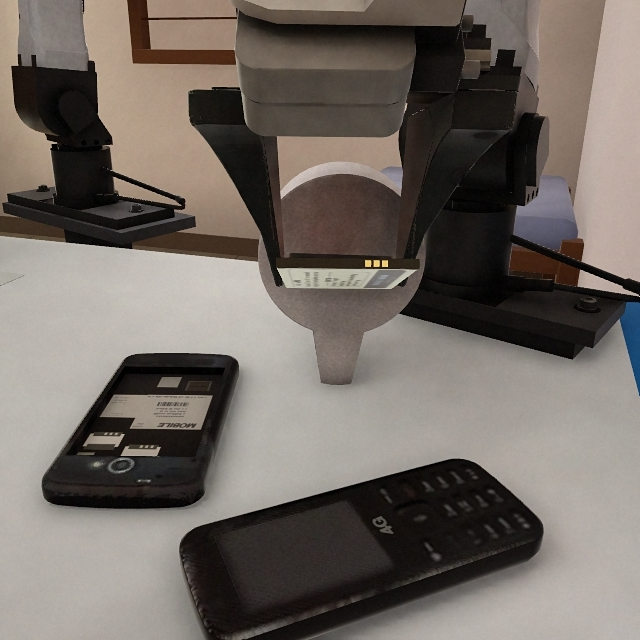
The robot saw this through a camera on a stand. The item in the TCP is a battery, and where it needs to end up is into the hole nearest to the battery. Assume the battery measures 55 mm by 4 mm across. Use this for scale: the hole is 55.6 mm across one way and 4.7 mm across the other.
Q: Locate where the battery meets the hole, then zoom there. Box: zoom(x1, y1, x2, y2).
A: zoom(210, 200, 480, 470)
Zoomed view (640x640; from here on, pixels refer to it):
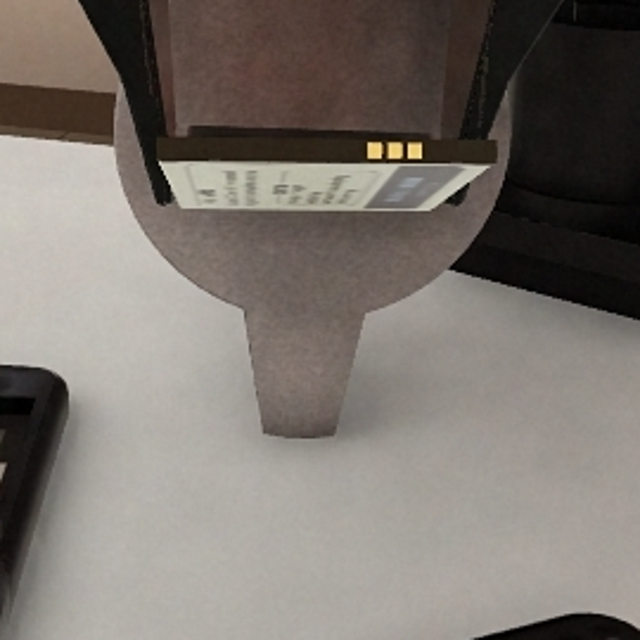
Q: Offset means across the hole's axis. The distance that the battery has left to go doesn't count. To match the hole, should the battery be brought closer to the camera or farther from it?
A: Closer
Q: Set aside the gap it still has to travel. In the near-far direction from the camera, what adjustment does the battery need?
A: Move it nearer the camera.
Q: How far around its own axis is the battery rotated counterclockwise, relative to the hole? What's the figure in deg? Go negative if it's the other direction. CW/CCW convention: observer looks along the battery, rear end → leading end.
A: +1
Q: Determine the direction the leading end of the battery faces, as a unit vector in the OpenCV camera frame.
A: [-0.01, 0.04, 1.00]
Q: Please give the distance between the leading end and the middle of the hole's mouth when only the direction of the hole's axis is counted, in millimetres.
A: 11.3
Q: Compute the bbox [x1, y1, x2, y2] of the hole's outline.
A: [186, 125, 437, 153]
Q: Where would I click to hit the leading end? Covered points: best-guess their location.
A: [306, 200]
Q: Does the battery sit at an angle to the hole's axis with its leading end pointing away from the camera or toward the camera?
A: Away
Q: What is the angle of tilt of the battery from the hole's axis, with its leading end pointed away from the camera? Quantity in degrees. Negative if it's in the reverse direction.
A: +24
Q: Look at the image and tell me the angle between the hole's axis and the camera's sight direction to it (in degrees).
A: 17
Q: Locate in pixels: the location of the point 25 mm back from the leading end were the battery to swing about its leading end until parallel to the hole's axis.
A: [307, 241]
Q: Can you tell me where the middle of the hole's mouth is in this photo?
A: [311, 139]
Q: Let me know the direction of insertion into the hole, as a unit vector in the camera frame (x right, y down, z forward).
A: [0.02, -0.38, 0.93]
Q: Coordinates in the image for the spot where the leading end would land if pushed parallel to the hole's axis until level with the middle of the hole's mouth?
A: [305, 184]
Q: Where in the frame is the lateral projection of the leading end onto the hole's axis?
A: [312, 154]
